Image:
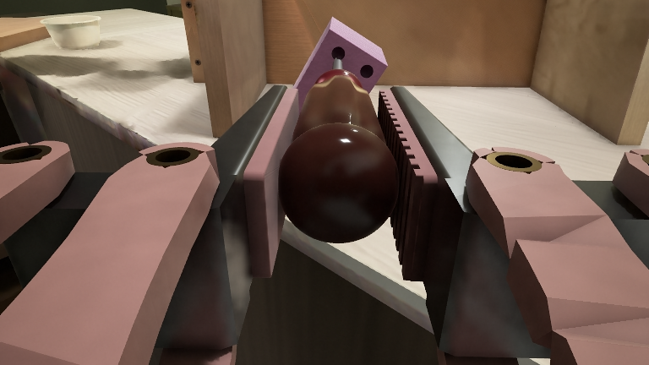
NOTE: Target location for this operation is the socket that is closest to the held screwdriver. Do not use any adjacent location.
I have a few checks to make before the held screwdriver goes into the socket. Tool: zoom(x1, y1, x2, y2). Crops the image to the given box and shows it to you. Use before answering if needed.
zoom(290, 0, 390, 100)
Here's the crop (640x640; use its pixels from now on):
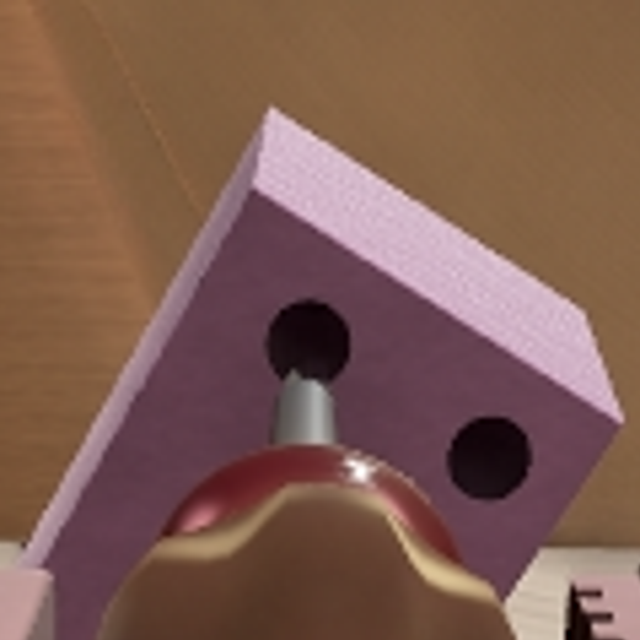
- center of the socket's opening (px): (308, 345)
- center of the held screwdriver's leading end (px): (303, 398)
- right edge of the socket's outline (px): (351, 345)
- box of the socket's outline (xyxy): [265, 300, 350, 388]
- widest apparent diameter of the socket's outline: 89 px
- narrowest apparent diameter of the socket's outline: 84 px
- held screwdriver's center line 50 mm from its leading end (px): (304, 477)
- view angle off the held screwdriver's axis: 6.9 degrees

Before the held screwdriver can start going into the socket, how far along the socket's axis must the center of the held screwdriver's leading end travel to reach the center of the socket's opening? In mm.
Hard to tell when looking along the axis: about 2 to 30 mm. A look from the side would help.

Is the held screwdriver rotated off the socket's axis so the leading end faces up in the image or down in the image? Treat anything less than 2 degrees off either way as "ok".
down

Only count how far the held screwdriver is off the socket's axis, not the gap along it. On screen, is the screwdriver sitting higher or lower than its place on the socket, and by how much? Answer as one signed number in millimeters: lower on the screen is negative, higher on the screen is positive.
-1.9 mm

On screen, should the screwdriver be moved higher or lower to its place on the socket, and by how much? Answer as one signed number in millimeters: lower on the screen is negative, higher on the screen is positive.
+1.9 mm

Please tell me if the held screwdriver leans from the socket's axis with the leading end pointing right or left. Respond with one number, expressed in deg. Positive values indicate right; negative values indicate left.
-0.9
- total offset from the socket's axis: 1.9 mm
